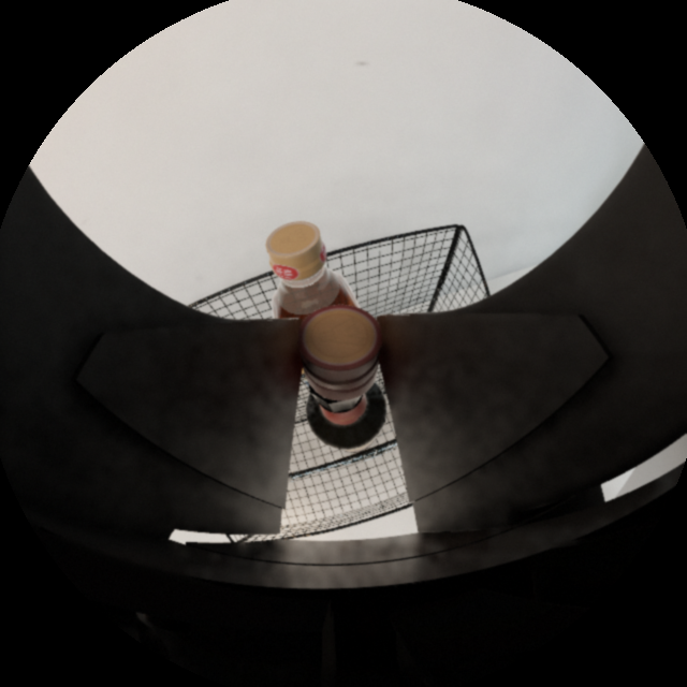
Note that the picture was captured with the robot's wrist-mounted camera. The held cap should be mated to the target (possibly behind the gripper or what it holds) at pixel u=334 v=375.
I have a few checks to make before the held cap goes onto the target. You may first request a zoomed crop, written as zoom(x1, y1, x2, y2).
zoom(280, 310, 400, 430)
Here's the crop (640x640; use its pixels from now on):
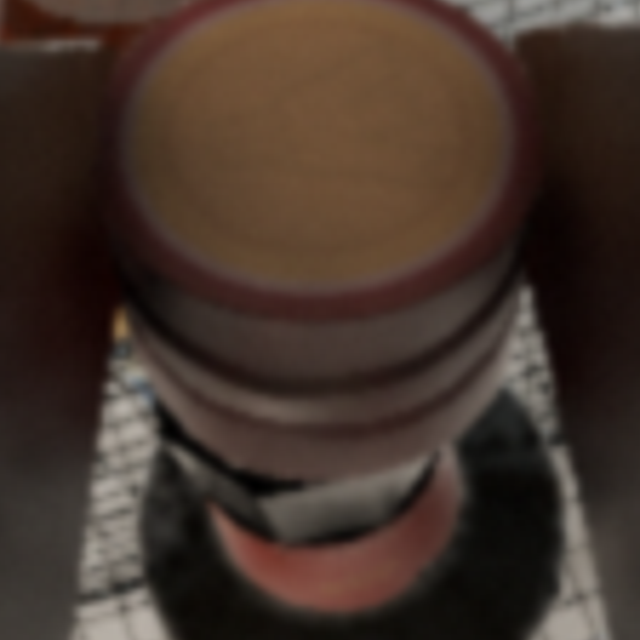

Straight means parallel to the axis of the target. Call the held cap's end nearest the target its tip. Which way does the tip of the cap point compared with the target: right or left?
Left

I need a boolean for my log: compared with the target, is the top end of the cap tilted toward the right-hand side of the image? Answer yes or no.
yes

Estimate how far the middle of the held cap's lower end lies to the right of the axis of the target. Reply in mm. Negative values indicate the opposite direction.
+4

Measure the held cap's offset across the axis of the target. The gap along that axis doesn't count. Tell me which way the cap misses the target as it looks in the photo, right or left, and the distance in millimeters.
Right, 4 millimeters

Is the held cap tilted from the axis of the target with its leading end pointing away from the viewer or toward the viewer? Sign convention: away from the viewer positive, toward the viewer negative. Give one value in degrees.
-11

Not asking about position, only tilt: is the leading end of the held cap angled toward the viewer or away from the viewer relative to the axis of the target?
Toward

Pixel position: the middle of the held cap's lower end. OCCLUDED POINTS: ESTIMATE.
(325, 317)

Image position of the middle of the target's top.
(290, 347)

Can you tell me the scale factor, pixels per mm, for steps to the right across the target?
11.5

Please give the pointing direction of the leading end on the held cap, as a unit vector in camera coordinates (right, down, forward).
[0.02, 0.62, 0.78]

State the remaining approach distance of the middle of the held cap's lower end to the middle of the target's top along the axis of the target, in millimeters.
5 mm

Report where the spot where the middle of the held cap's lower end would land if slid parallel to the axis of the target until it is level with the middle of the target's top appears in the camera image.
(330, 338)
